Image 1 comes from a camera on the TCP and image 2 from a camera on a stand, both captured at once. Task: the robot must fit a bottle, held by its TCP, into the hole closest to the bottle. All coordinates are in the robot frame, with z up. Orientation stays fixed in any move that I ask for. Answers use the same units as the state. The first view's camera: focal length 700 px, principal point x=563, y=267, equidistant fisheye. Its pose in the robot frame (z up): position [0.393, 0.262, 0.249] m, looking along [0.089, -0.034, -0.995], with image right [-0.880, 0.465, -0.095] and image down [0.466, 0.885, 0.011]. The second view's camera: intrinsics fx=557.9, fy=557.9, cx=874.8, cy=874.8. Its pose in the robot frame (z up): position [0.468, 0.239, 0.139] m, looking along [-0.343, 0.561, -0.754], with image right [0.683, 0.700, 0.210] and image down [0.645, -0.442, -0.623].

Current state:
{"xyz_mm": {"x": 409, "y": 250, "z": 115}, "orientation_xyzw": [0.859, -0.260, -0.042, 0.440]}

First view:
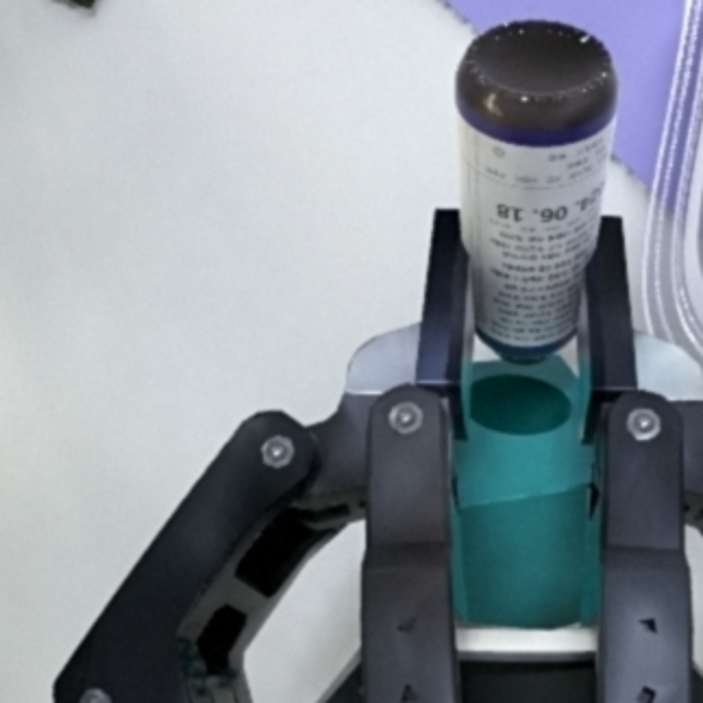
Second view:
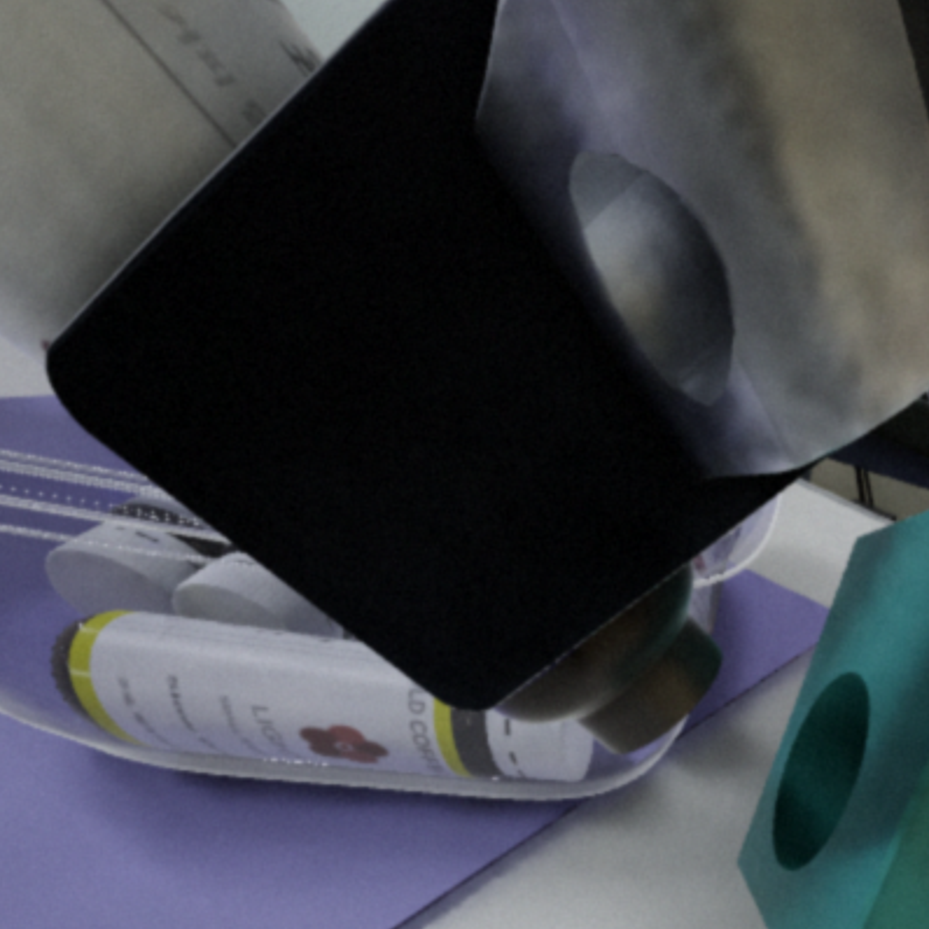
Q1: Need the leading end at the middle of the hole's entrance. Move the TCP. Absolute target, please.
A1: {"x": 420, "y": 264, "z": 107}
